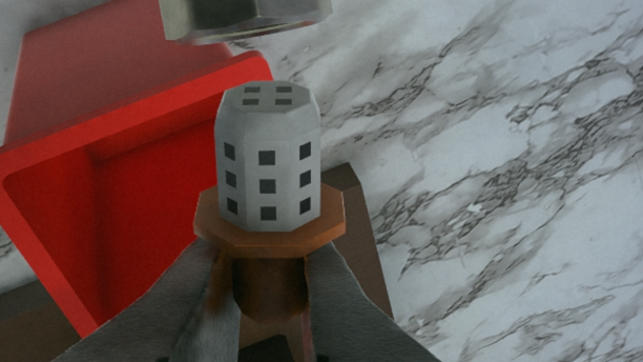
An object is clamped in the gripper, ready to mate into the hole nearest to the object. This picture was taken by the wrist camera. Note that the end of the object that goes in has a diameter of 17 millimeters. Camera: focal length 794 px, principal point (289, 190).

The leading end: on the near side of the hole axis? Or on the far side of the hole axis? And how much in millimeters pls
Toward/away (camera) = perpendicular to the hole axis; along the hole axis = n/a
Unclear from this view: somewhere between 11 mm to the near side and 0 mm. I'd look again from closer, or from another side.

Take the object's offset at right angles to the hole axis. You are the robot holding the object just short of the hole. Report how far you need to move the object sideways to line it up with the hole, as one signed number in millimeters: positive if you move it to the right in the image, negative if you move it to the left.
-1 mm

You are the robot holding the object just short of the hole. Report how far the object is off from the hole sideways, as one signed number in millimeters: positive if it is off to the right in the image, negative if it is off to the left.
+1 mm

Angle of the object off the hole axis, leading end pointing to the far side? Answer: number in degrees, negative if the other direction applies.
-21.5

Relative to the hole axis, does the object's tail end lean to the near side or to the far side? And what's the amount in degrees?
far side, 21.5°

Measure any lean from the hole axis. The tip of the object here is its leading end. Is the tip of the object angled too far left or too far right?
Too far right

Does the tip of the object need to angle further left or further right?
Further left
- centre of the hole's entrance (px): (251, 32)
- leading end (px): (267, 95)
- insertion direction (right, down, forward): [-0.17, -0.98, -0.13]
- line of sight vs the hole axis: 86.1°
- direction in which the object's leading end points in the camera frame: [-0.01, -0.88, -0.48]
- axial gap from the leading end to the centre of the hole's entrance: 10 mm
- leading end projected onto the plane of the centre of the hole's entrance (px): (256, 30)
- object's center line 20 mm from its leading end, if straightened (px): (288, 216)
